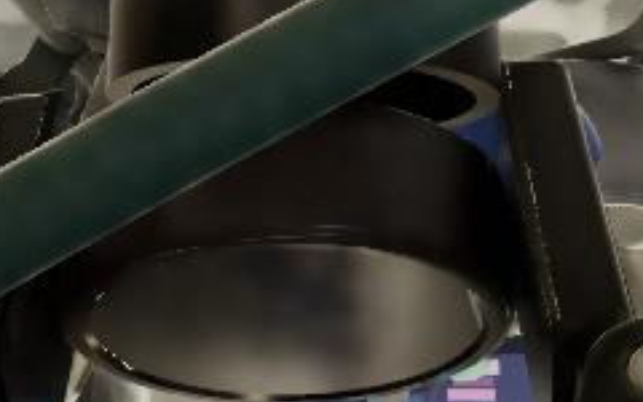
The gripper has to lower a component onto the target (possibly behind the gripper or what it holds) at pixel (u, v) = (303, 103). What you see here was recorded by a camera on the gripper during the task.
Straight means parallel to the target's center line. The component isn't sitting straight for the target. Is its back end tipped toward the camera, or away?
Toward
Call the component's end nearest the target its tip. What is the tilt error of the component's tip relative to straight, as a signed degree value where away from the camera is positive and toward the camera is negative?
+18°
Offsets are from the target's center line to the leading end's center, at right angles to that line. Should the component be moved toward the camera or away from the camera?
toward the camera
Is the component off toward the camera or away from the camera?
away from the camera
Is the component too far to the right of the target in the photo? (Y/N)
N
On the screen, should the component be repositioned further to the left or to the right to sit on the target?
It should be repositioned further to the right.
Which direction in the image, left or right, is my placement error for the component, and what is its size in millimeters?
Left, 2 mm
